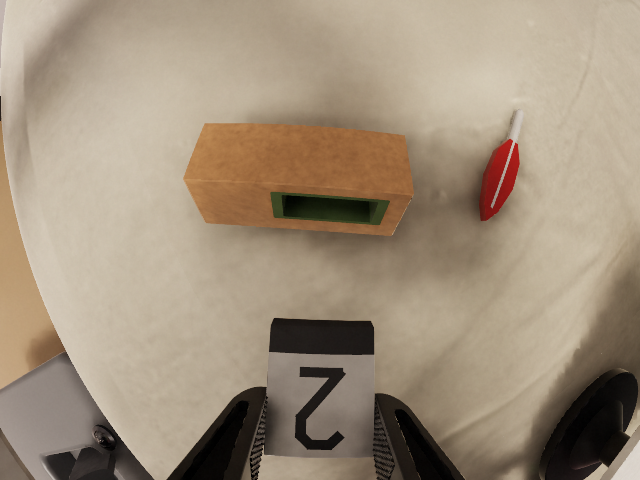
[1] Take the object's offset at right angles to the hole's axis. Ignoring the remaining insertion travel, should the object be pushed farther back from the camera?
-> Yes.
